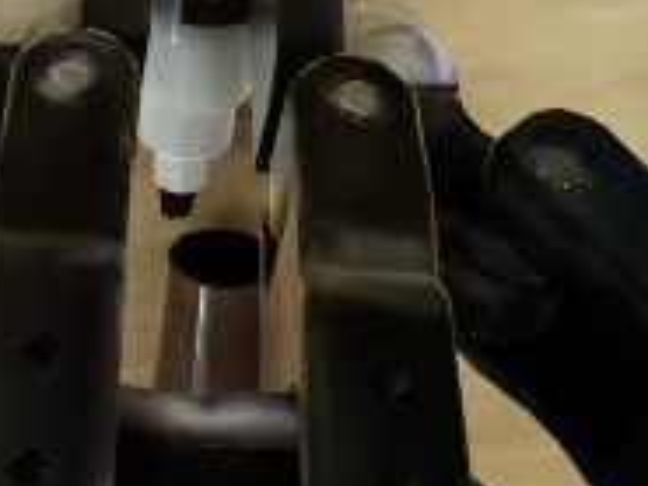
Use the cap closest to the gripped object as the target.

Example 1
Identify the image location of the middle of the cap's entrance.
(223, 256)
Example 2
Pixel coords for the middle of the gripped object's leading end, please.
(177, 221)
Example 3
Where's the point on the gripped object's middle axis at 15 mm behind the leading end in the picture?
(187, 122)
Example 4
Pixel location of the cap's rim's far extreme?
(223, 229)
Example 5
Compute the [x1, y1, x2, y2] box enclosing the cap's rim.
[171, 229, 275, 285]
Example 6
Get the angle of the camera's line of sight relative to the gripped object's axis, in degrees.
57
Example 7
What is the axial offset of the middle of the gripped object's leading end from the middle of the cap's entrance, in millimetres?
4.8
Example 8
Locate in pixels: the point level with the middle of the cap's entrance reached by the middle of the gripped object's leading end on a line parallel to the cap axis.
(175, 252)
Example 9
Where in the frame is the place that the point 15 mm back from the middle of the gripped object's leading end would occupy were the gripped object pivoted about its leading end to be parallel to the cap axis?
(181, 119)
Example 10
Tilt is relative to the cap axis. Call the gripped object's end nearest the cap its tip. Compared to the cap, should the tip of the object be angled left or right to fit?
Right.
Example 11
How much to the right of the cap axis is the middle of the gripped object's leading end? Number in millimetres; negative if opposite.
-6.5
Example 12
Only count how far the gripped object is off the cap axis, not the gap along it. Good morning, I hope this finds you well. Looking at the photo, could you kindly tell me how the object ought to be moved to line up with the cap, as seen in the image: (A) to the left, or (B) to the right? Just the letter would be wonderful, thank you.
B
